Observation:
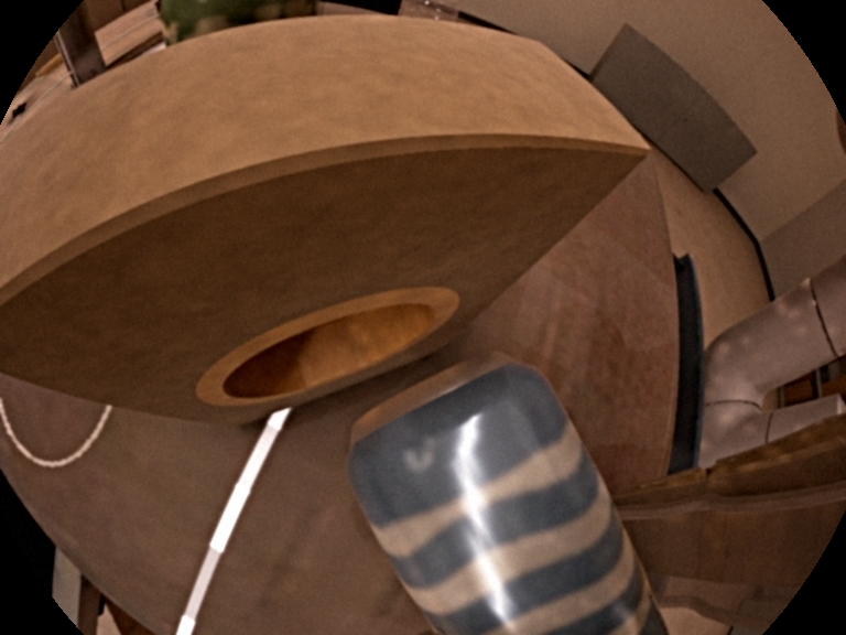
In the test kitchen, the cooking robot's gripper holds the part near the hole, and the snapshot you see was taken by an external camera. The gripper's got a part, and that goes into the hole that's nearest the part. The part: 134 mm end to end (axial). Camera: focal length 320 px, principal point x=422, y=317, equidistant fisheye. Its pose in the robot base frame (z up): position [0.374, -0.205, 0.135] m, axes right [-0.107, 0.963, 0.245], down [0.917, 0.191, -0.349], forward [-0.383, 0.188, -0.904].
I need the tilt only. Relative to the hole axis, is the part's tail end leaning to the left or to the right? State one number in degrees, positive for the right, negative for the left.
2

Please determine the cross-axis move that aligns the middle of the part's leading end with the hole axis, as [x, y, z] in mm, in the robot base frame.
[9.6, -15.9, 0.5]

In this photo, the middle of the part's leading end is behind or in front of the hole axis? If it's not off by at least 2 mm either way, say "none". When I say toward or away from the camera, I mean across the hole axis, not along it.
Behind

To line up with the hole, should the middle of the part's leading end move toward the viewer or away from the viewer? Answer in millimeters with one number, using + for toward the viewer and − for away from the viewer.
3.8

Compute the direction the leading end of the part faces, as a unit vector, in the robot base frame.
[-0.84, -0.52, -0.14]

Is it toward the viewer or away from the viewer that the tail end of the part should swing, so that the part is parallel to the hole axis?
Away

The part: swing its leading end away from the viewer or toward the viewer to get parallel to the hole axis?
Toward

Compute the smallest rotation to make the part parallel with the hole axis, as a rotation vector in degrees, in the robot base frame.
[-4, 7, -1]

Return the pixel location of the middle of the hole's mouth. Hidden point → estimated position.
x=332, y=359

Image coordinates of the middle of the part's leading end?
x=428, y=394

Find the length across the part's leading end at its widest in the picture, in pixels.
175 px

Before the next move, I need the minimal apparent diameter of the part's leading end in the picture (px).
25 px

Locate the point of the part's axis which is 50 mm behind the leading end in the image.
x=520, y=563

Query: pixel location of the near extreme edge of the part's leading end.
x=433, y=374

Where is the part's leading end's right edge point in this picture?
x=501, y=357

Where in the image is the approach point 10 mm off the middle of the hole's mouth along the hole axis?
x=348, y=398

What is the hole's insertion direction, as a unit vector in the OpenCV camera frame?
[-0.41, -0.88, 0.23]

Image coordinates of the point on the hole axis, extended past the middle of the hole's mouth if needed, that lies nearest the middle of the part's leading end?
x=359, y=424

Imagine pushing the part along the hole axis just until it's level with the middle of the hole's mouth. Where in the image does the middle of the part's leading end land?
x=402, y=334
